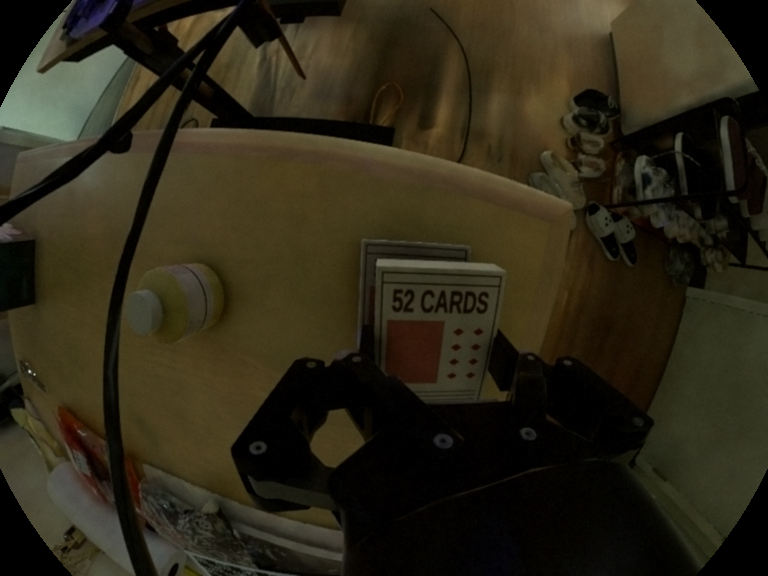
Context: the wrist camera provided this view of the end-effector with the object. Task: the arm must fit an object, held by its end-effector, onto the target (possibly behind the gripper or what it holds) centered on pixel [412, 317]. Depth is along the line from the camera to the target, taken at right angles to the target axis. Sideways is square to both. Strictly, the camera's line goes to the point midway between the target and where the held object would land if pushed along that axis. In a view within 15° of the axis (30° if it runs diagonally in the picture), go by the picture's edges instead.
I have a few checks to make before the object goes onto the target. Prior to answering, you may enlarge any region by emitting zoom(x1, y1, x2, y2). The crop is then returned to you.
zoom(260, 170, 590, 500)
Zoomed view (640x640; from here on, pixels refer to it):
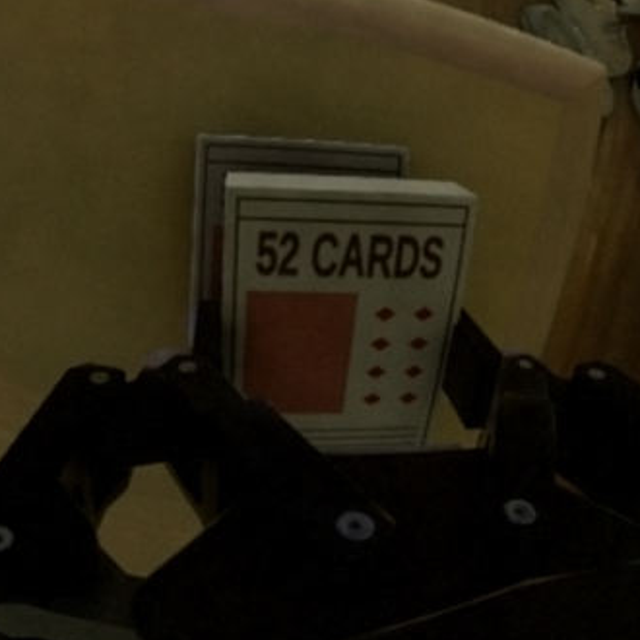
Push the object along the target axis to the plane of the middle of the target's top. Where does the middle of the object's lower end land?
[327, 316]
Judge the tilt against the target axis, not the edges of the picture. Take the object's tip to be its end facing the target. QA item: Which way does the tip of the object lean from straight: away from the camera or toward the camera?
The tip leans 8.5° toward the camera.
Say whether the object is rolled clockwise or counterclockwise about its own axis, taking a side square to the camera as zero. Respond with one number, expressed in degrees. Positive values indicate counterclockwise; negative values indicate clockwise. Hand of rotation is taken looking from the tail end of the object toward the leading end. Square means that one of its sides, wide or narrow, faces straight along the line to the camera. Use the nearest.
-22.5
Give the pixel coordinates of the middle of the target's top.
[296, 286]
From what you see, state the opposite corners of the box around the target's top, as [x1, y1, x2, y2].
[186, 133, 411, 419]
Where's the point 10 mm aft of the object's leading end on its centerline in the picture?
[336, 339]
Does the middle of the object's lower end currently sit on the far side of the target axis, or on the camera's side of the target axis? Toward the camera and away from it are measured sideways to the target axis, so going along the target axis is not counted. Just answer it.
Far side
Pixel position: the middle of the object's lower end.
[331, 324]
